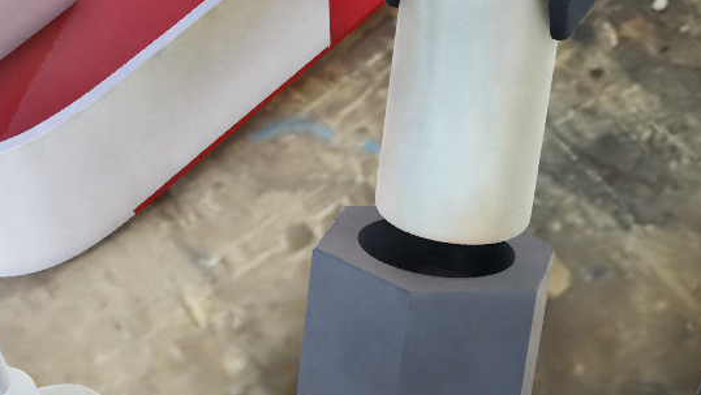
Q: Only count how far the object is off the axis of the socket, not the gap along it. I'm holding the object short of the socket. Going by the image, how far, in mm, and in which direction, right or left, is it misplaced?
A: 2.2 mm, right
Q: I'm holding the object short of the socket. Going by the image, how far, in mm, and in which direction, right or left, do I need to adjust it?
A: 2.2 mm, left
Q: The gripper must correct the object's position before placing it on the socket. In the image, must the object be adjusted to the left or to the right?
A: To the left
